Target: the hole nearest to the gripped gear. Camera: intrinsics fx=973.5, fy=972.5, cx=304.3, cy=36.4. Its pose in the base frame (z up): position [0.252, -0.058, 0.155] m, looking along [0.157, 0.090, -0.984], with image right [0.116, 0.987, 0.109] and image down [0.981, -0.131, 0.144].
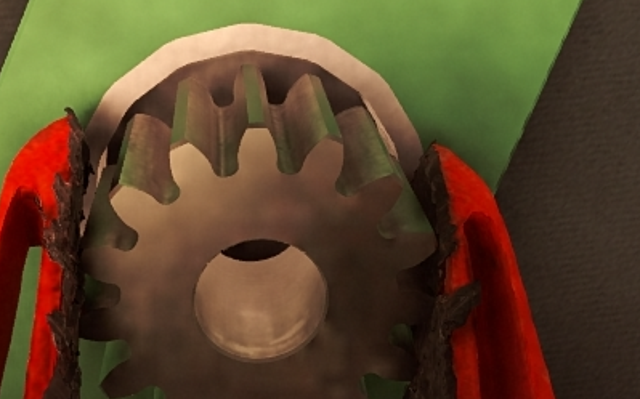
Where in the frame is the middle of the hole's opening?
(251, 202)
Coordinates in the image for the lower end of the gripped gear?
(252, 210)
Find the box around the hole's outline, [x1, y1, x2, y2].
[96, 51, 402, 347]
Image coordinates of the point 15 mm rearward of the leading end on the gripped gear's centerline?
(256, 260)
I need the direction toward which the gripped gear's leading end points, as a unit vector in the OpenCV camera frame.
[-0.09, -0.23, 0.97]
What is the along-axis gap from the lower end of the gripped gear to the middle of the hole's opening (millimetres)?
2.7 mm
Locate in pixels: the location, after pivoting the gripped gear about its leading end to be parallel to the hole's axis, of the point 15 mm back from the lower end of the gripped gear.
(258, 249)
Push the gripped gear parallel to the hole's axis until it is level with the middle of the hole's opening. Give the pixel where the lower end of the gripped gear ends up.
(251, 204)
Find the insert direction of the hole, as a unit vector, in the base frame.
[0.00, 0.00, -1.00]
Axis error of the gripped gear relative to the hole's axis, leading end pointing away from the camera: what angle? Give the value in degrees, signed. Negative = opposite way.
-5.0
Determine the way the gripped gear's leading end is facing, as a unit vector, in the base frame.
[-0.09, 0.03, -1.00]
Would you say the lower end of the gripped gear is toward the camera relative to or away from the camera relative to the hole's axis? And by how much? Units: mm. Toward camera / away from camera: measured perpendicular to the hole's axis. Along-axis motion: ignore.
away, 0.3 mm
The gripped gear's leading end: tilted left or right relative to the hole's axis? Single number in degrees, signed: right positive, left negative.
1.9
